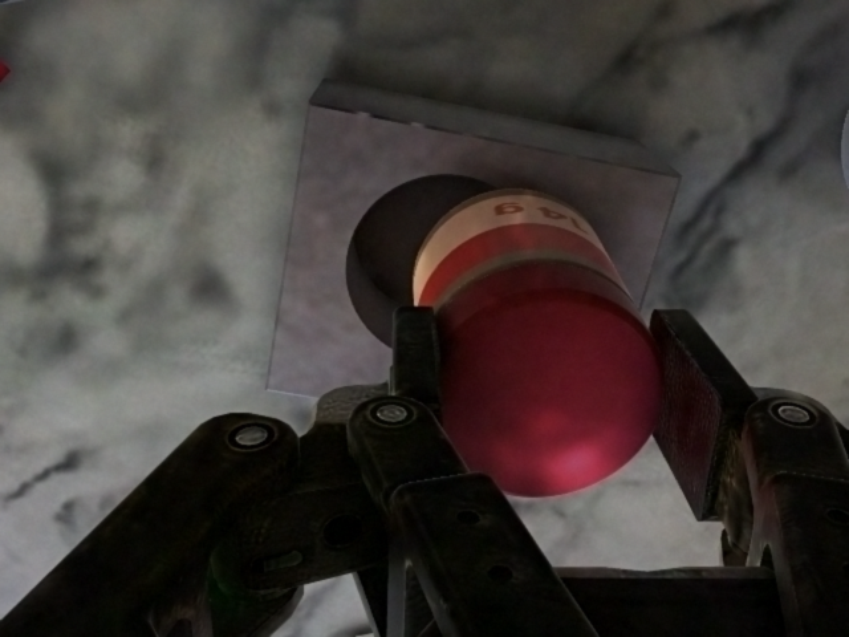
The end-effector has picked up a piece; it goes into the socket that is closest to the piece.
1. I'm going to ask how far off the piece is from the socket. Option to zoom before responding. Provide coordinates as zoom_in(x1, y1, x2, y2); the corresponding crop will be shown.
zoom_in(230, 50, 710, 530)
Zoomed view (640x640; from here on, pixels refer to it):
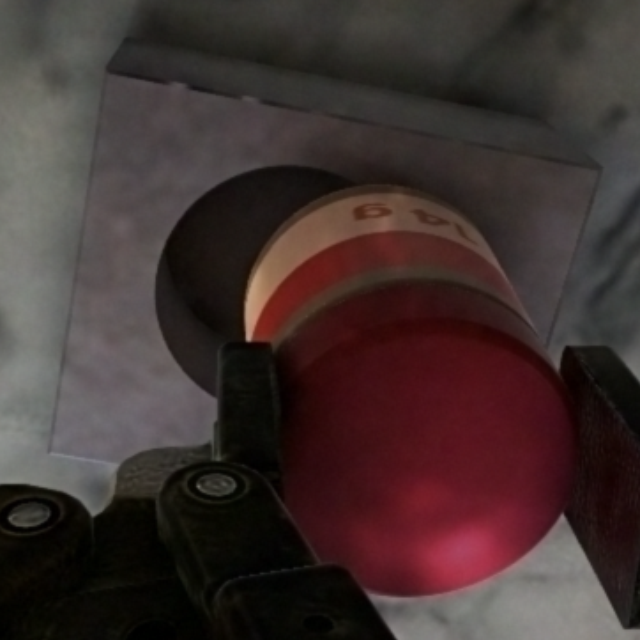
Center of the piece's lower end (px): (371, 301)
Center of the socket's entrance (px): (286, 296)
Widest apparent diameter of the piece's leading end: 250 px
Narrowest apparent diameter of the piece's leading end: 224 px
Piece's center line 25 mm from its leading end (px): (390, 370)
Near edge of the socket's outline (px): (256, 168)
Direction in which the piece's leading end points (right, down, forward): [-0.04, -0.46, 0.89]
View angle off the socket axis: 19°
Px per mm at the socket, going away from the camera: 5.5
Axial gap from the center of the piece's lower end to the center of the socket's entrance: 2.9 mm
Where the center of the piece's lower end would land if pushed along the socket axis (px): (369, 296)
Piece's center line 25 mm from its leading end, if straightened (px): (388, 355)
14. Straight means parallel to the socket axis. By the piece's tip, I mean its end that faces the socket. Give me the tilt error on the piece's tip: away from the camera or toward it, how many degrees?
Toward the camera, 6°
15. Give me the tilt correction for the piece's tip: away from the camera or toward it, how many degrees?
Away from the camera, 6°
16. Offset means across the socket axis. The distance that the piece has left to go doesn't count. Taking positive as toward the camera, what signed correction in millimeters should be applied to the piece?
+3.3 mm
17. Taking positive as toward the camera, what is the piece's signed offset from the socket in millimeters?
-3.3 mm
